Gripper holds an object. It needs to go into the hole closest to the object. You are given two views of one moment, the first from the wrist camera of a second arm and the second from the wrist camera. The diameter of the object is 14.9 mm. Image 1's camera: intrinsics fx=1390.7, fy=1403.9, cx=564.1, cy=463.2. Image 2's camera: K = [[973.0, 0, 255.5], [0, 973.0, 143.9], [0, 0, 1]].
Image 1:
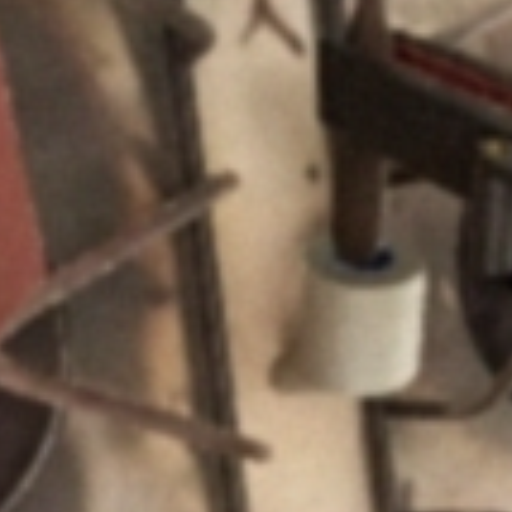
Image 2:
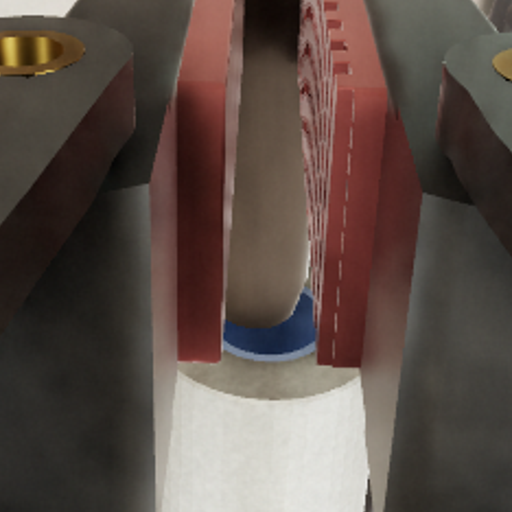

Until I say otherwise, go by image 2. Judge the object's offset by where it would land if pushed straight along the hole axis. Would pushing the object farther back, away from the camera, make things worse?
Yes
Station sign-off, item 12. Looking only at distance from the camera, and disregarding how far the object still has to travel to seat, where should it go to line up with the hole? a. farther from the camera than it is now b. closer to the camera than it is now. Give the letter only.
b
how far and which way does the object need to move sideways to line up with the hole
2.0 mm right
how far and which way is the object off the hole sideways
2.0 mm left
